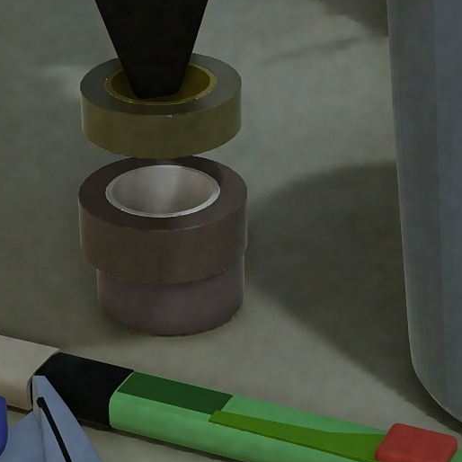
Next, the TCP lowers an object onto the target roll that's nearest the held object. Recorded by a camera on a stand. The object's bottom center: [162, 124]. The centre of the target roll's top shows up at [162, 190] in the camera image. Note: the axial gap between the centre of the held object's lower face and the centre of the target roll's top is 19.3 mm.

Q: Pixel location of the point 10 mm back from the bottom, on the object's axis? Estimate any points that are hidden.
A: [160, 86]

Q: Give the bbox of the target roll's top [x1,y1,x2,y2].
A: [78, 153, 247, 230]

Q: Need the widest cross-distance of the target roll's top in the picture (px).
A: 169 px

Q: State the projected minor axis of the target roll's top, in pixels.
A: 77 px

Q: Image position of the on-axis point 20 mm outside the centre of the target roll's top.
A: [160, 115]

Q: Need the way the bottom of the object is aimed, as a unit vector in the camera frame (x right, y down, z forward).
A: [0.02, 0.89, 0.45]

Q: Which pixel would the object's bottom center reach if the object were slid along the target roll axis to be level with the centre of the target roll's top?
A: [164, 197]

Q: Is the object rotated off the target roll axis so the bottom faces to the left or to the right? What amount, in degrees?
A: right, 0.5°

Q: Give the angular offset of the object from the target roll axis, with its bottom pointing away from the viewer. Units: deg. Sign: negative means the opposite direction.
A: -0.3

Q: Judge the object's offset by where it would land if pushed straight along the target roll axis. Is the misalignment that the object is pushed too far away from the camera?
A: No
